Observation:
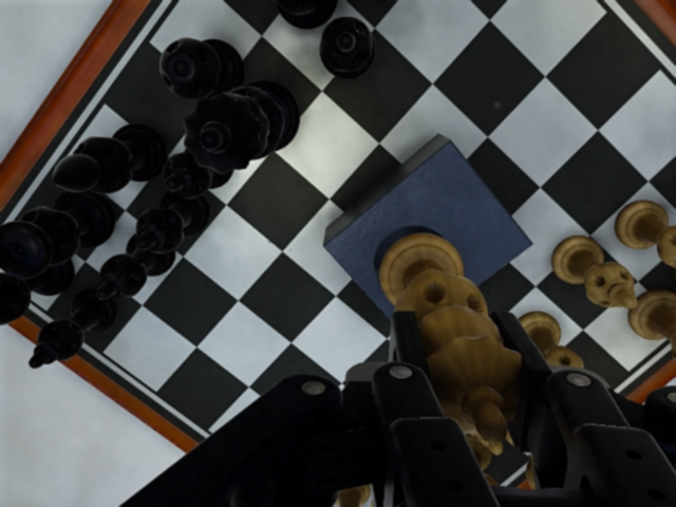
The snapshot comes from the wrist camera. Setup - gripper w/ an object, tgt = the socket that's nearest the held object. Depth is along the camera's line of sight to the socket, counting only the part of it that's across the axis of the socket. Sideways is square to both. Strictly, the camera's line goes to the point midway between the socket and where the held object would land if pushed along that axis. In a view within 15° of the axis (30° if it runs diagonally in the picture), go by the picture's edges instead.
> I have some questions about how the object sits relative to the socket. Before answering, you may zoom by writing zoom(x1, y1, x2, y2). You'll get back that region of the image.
zoom(230, 90, 570, 430)
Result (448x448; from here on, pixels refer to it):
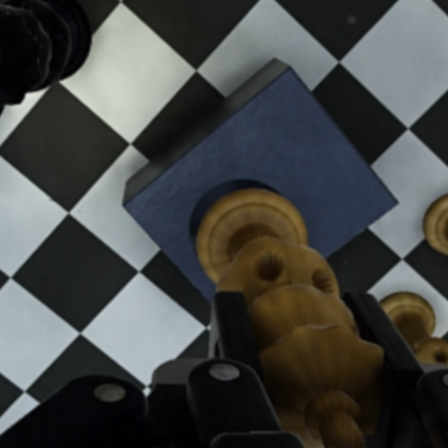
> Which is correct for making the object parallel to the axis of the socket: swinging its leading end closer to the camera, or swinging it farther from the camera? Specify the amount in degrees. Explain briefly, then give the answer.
Leading end at [250, 240]
50 mm back along its center line: [273, 298]
If it were straight, that would be at [274, 302]
The difference has a component of 3.9 px closer to the camera
At about 3.6 px/mm, that's 3.9 / 3.6 = 1.1 mm
Its tail end leans asin(1.1 / 50) = 1° that way, so its leading end points farther from the camera
Answer: 1° closer
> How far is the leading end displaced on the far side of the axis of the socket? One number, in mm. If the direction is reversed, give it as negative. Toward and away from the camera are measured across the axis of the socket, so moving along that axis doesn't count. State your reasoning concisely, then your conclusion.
Leading end at [250, 240], socket at [241, 229]
Gap along the axis ≈ 33.3 mm
Pushed straight in, it lands at [239, 211]
Its miss has a component of 17.5 px closer to the camera
Scale that way ≈ 2.6 px/mm
Offset = 17.5 / 2.6 = 6.7 mm
Answer: -6.7
